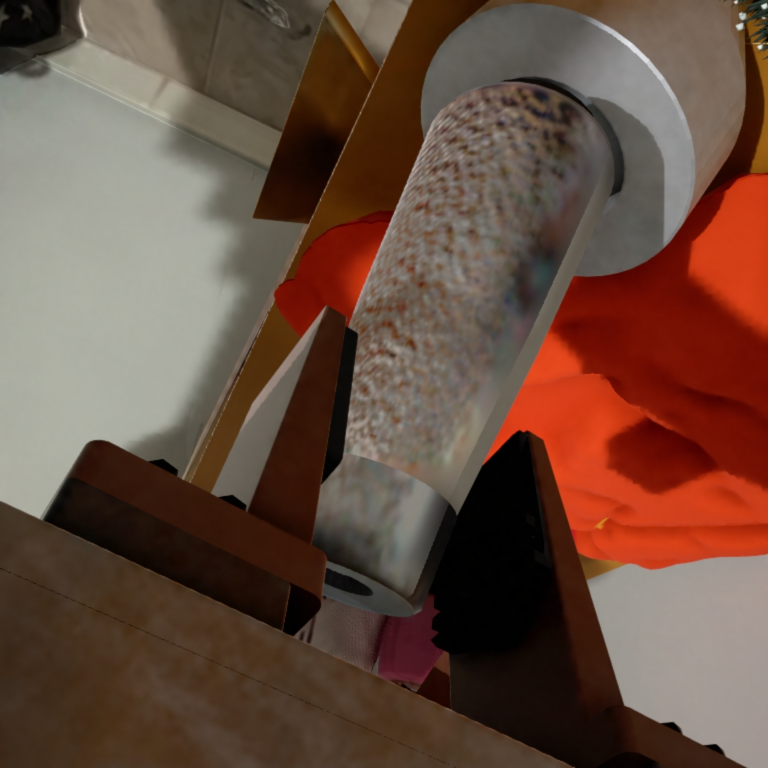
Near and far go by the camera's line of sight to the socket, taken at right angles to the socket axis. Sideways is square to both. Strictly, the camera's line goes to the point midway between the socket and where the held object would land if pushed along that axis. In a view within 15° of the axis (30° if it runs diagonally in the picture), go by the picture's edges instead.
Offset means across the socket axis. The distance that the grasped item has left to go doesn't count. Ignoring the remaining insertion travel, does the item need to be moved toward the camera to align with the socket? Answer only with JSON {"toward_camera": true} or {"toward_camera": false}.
{"toward_camera": false}

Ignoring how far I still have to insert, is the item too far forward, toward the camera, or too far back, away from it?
It's too far forward.

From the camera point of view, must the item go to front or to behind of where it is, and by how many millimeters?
To behind, 30.9 mm

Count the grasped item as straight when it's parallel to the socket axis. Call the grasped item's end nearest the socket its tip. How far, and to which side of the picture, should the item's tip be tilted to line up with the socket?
14° to the right

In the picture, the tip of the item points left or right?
left
